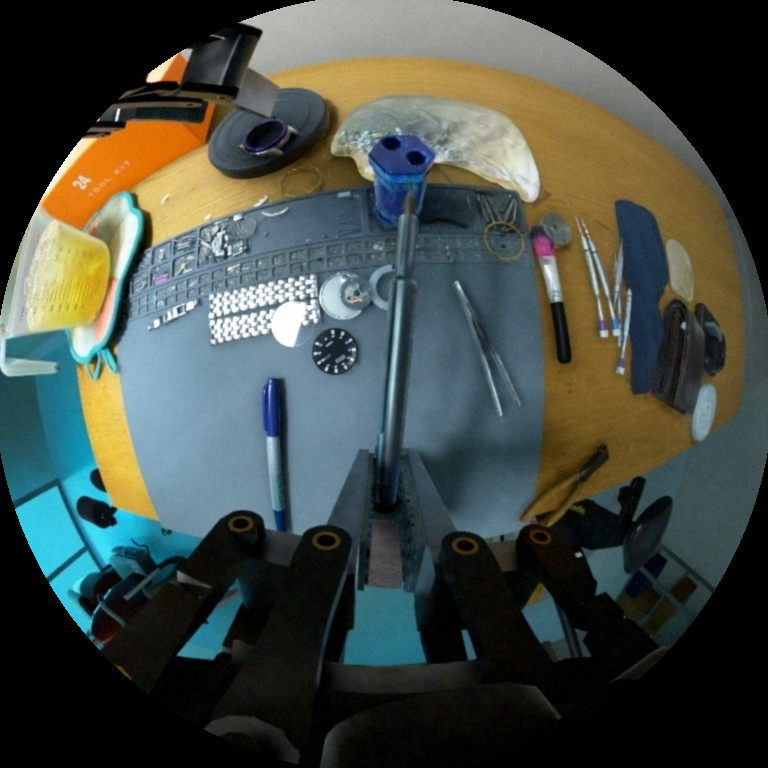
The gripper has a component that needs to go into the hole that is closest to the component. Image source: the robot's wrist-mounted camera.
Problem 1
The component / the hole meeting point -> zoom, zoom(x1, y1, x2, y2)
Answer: zoom(320, 420, 430, 530)
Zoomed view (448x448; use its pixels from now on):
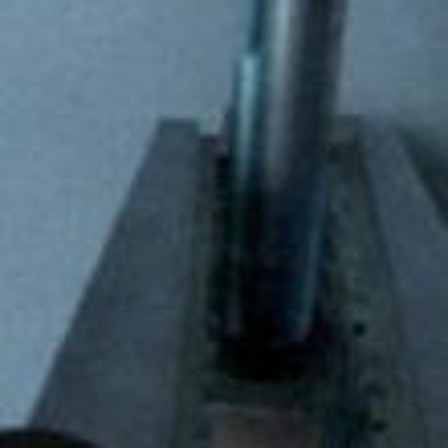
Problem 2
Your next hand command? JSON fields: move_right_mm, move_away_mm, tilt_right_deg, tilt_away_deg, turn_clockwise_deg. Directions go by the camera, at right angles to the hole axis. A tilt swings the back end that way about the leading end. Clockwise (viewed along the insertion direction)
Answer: {"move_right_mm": 0.1, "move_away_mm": -1.7, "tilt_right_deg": 0, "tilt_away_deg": 2, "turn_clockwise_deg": 0}
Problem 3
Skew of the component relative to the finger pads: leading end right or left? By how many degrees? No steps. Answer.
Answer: 0.0 degrees
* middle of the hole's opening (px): (260, 346)
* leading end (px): (261, 321)
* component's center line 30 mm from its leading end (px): (285, 83)
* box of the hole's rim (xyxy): [199, 314, 321, 381]
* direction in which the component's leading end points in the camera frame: [-0.08, 0.98, 0.18]
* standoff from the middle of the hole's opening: 2.4 mm
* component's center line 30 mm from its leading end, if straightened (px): (283, 79)
